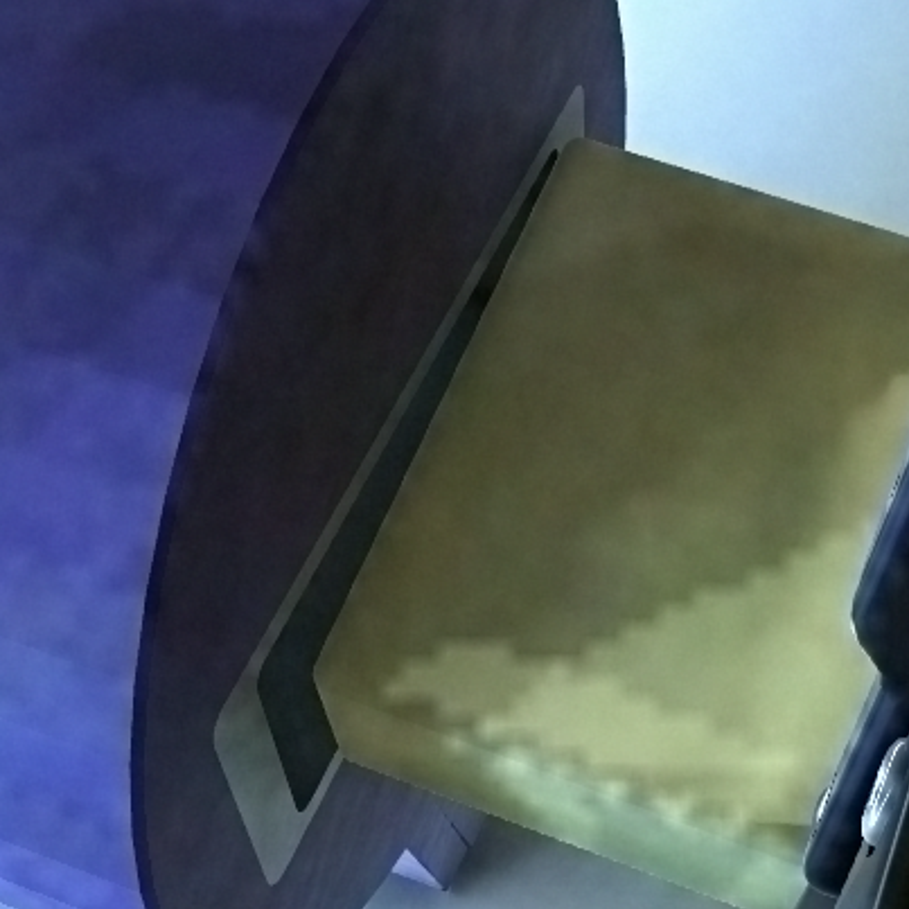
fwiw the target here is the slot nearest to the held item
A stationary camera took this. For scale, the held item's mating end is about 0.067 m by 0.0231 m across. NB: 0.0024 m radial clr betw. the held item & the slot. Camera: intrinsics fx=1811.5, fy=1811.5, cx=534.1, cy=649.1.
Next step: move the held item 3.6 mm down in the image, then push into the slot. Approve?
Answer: Not yet. Swing the held item's back end 4 degrees towards the camera, pivoting on its leading end. Roll it 8 degrees clockwise, as seen from its back end. Then make that move, and slide it straight in.

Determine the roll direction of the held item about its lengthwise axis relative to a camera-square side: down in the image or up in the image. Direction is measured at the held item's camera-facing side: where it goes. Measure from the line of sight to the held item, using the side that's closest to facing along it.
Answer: up
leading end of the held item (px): (452,440)
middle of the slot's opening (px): (432,470)
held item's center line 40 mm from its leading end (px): (819,564)
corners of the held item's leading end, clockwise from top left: (568,125), (569,254), (335,759), (303,676)
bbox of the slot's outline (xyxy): [253, 139, 564, 820]
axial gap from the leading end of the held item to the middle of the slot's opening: 0.9 mm
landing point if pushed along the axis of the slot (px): (444,438)
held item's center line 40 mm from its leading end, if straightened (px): (821,552)
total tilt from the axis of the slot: 4 degrees
